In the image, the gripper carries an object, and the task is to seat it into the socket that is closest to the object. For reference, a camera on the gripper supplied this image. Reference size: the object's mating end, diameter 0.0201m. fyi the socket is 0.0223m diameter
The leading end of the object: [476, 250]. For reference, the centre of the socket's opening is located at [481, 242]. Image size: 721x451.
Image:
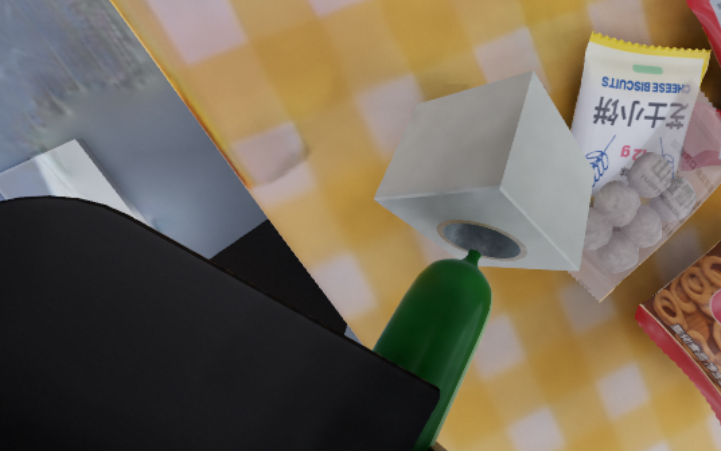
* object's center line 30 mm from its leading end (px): [419, 361]
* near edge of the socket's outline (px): [485, 227]
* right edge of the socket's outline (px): [519, 253]
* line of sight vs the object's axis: 70.6 degrees
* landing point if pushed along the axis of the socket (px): [480, 236]
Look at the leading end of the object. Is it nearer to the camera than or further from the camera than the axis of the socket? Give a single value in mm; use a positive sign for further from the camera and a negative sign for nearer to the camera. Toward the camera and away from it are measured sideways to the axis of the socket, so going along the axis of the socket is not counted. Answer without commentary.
-3.8
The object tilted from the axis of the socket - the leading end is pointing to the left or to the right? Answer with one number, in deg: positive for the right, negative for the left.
10.4
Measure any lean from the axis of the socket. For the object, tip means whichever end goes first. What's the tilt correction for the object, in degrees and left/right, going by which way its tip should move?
10.4° left
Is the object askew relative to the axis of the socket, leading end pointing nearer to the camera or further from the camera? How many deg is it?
further, 1.0 degrees
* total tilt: 10.4 degrees
